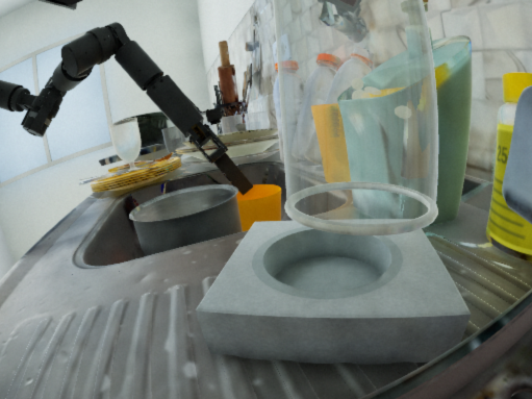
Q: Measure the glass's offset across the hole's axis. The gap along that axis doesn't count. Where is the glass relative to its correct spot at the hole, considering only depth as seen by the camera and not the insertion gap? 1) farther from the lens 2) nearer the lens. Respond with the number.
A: 2
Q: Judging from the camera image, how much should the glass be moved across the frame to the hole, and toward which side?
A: 15.7 mm toward the left
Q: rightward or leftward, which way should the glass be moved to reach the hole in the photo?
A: leftward
